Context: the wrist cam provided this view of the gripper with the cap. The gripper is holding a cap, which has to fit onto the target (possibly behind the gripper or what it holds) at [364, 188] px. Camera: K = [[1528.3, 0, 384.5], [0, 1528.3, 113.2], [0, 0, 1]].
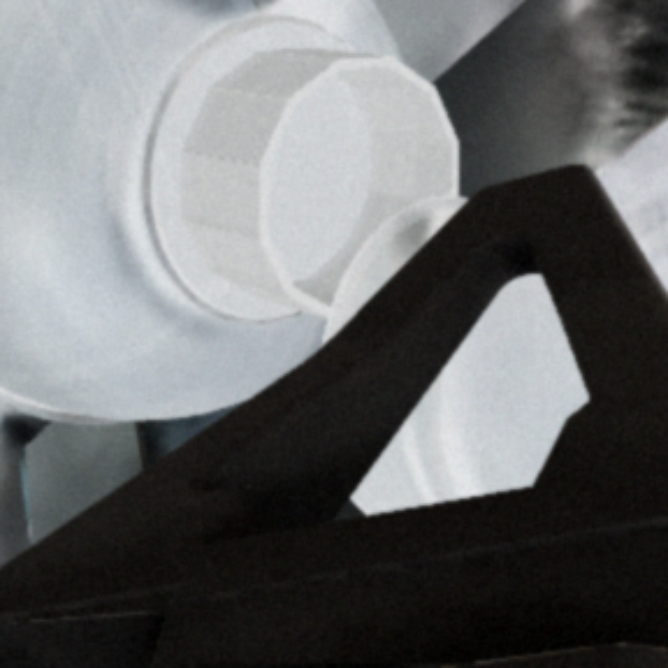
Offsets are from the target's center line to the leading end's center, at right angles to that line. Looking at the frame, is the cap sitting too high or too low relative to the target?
Too low
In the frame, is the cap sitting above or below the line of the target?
Below
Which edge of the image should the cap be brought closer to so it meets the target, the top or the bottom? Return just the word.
top
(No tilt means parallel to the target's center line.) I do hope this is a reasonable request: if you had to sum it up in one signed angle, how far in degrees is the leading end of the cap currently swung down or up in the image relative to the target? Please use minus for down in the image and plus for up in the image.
-5°
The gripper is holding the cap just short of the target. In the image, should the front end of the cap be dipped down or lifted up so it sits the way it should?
up
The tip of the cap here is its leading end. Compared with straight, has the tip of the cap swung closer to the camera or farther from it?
closer
